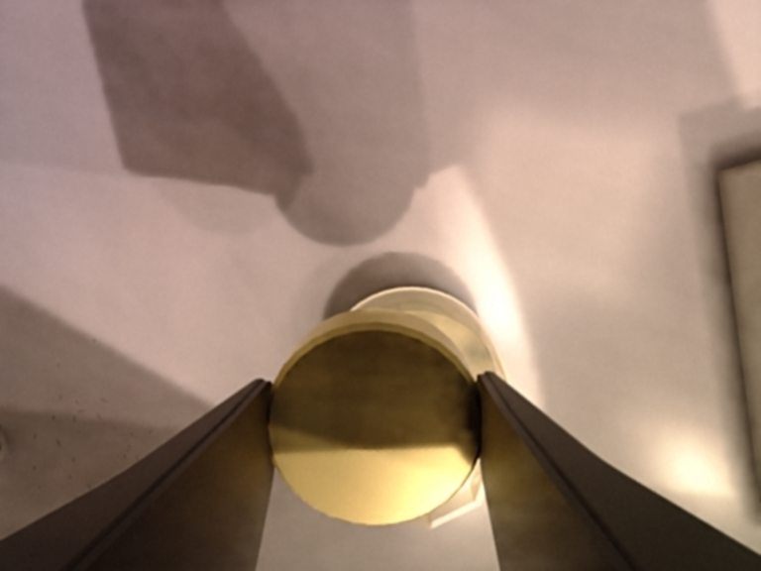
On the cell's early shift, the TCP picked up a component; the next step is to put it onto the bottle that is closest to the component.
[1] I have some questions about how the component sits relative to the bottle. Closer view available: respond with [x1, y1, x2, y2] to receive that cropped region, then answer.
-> [180, 141, 610, 571]
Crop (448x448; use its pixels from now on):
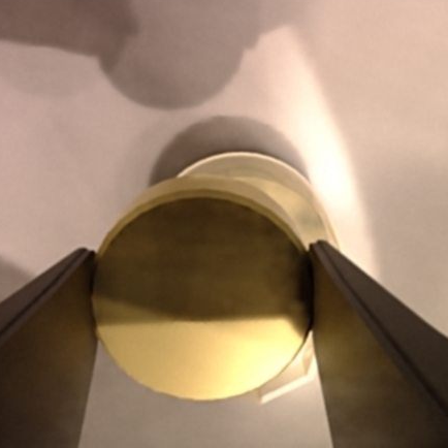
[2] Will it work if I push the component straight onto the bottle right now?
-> No. Swing the component's back end 4 degrees farther from the camera, pivoting on its leading end. Shift the component 8 mm right and 16 mm farther from the camera. Then guide it straight on.
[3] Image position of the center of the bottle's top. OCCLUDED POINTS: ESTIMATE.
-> (250, 337)
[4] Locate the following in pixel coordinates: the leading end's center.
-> (203, 275)
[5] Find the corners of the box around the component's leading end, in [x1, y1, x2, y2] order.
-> [99, 174, 308, 368]
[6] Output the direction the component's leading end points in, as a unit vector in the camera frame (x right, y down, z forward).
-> [0.02, -0.21, 0.98]
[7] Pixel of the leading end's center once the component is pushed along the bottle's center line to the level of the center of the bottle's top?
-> (204, 263)
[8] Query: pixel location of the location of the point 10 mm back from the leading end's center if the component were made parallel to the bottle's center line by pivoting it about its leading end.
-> (202, 306)
